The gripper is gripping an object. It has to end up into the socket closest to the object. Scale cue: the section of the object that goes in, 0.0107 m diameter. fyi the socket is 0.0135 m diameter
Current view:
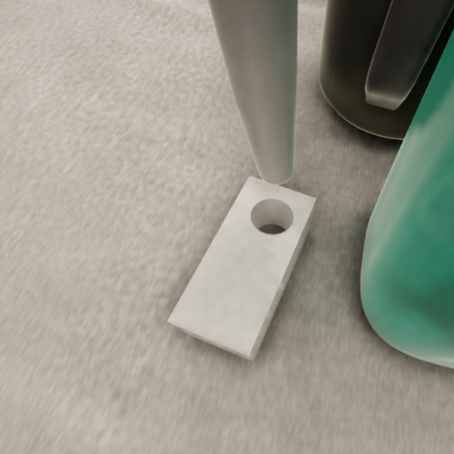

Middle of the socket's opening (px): [272, 216]
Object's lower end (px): [276, 172]
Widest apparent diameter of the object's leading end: 34 px
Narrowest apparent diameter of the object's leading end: 29 px
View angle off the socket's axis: 36 degrees
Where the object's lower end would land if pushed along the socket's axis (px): [275, 208]
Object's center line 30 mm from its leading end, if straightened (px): [282, 25]
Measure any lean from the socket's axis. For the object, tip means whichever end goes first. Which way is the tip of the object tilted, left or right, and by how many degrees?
Right, 6 degrees
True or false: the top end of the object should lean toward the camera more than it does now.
False
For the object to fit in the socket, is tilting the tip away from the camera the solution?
No
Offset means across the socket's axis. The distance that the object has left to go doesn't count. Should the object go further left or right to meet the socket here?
left
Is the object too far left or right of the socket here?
right
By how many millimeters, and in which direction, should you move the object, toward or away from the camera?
3.1 mm toward the camera
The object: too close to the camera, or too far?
Too far
